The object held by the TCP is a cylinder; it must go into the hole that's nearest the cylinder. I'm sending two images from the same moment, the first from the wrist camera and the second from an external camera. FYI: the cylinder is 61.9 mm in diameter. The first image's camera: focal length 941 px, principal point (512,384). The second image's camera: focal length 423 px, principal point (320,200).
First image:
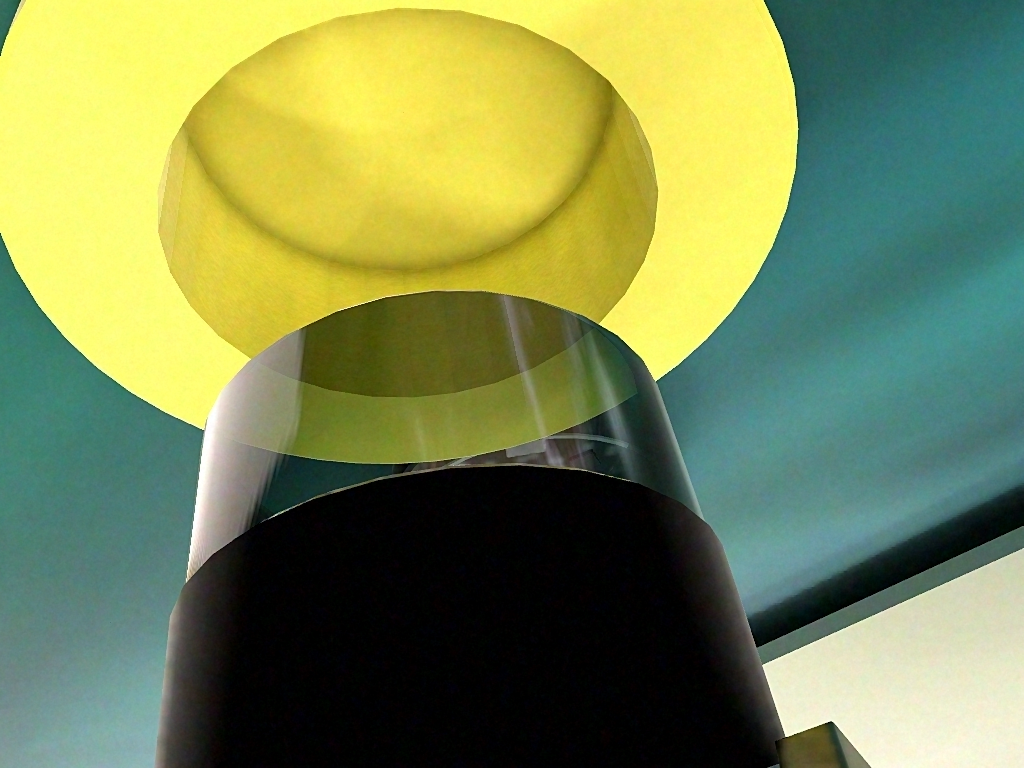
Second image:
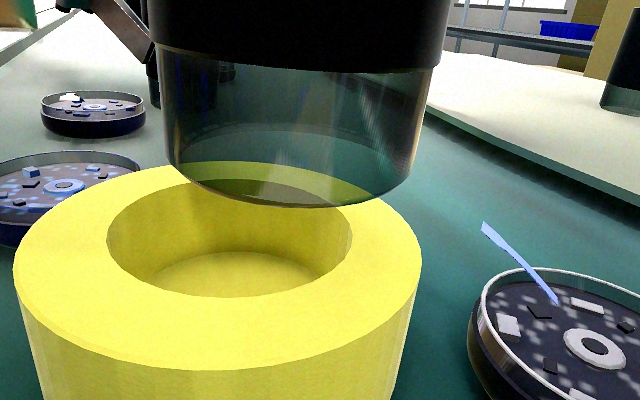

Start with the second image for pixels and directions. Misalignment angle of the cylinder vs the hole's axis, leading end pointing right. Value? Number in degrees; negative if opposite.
0

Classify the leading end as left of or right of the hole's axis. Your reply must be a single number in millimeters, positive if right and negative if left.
13.8

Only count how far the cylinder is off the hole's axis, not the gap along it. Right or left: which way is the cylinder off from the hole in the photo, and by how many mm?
Right, 13.8 mm

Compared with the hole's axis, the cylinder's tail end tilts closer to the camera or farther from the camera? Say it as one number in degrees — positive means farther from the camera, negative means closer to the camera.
0

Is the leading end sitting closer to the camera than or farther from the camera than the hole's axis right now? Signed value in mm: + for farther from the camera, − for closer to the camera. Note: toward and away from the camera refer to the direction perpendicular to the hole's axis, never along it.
-6.7
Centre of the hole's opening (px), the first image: (417,240)
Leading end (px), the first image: (437,439)
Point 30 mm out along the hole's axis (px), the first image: (435,415)
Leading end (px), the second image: (291,160)
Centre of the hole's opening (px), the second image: (236,223)
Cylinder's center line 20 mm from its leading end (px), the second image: (296,78)
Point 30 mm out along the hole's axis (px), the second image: (237,118)
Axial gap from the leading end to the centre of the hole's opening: 21.9 mm
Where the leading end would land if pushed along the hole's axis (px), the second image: (286,237)
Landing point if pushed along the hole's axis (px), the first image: (424,320)
